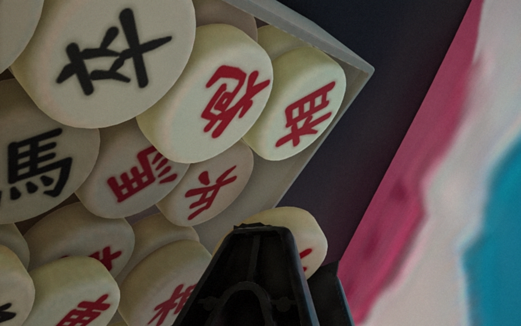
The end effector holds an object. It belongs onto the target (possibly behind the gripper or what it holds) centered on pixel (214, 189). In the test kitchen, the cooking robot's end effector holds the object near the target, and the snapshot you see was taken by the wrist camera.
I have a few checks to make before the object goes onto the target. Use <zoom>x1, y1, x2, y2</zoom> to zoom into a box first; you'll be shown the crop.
<zoom>110, 60, 360, 310</zoom>
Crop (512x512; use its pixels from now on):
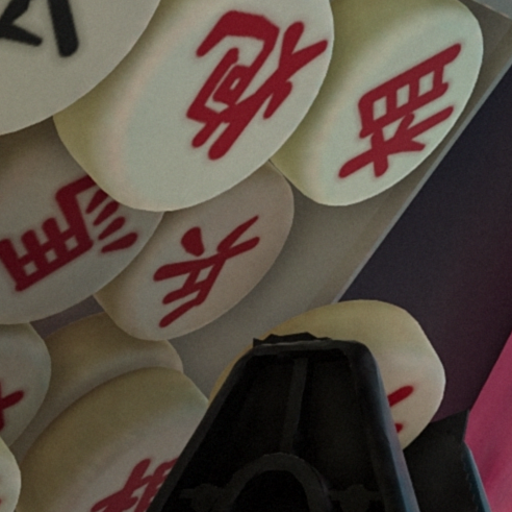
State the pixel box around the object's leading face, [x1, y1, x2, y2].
[202, 292, 414, 440]
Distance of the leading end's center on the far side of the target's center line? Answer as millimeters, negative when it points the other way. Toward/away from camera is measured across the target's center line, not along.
3
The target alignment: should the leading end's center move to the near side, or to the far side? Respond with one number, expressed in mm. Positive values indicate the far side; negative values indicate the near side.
-3
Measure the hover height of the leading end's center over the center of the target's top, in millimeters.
17
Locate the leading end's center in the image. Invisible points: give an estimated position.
[310, 370]
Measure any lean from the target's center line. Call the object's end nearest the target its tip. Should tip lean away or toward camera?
toward
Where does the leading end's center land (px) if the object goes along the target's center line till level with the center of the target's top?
[220, 273]
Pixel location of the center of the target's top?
[214, 264]
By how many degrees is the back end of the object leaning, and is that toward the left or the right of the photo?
14°, toward the left.
